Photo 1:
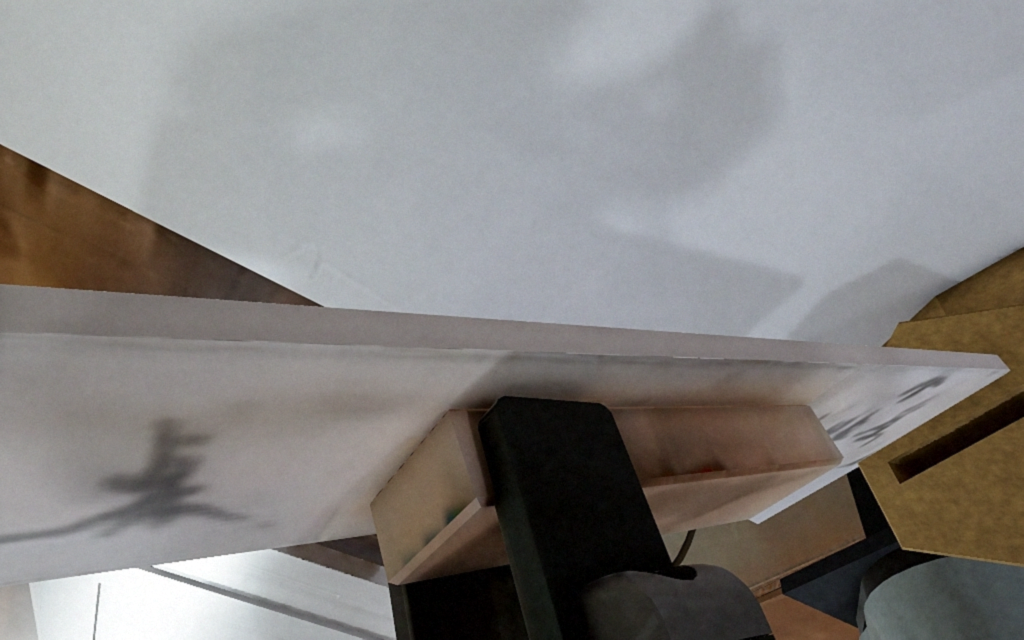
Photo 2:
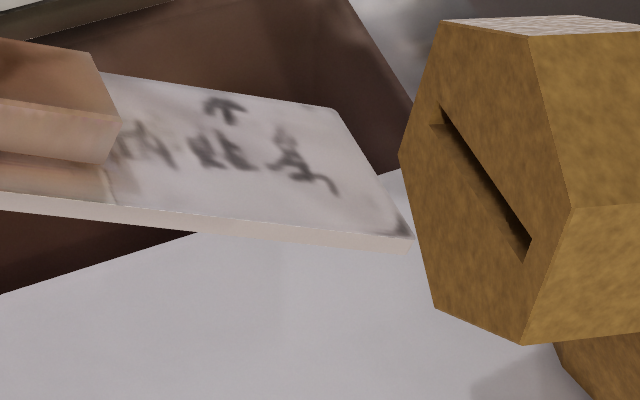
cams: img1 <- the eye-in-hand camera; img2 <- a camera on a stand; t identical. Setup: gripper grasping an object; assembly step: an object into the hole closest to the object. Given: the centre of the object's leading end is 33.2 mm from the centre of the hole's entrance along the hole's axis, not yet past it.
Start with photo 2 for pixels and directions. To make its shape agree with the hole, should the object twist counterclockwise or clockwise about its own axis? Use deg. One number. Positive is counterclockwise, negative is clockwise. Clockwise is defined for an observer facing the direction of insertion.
-1
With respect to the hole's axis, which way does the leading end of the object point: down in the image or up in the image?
down
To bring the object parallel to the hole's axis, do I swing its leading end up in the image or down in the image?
up
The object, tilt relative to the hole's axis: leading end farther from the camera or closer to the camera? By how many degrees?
farther, 8 degrees
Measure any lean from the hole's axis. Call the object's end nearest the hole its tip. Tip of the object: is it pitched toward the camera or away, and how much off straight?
Away, 8°
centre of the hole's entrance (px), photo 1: [969, 430]
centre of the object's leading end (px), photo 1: [919, 415]
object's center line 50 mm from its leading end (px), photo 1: [840, 419]
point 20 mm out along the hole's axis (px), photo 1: [936, 421]
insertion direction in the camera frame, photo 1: [0.86, 0.22, 0.46]
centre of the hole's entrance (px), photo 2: [478, 179]
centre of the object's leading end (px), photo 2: [372, 180]
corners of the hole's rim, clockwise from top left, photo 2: [436, 99], [532, 238], [522, 264], [428, 124]
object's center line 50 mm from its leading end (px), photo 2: [215, 157]
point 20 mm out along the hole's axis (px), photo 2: [415, 183]
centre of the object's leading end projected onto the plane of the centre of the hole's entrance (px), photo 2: [476, 172]
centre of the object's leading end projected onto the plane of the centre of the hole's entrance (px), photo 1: [976, 430]
